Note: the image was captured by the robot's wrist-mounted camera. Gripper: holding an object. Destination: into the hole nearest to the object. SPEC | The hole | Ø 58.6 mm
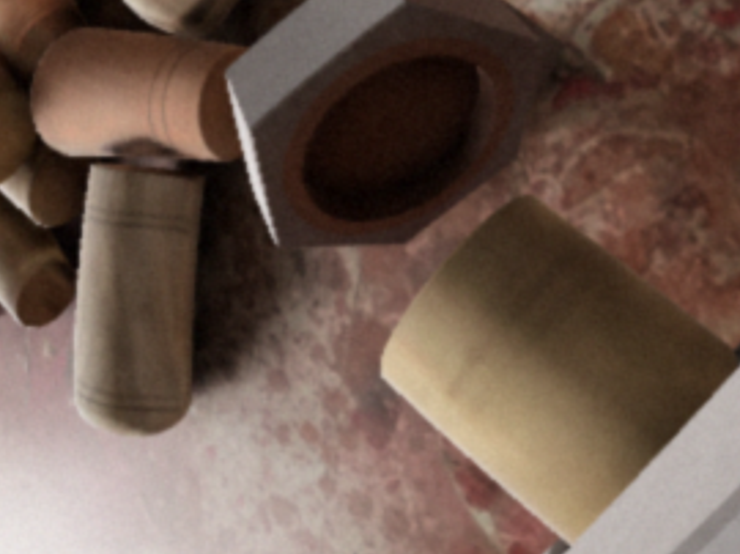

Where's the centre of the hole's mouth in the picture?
(403, 144)
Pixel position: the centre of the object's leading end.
(457, 285)
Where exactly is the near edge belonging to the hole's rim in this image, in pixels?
(365, 77)
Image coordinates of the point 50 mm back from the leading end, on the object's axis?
(618, 419)
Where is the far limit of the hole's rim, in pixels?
(434, 197)
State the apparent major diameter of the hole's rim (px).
216 px
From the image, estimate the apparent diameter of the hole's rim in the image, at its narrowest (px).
137 px
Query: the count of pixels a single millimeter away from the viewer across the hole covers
2.3
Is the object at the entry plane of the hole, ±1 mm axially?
no
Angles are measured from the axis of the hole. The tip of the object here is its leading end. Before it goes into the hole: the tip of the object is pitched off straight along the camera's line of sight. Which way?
Toward the lens
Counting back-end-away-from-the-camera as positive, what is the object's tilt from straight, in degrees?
17.2 degrees
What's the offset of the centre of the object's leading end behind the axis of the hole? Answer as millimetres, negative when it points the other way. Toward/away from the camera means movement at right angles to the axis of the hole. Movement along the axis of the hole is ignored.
+0.6
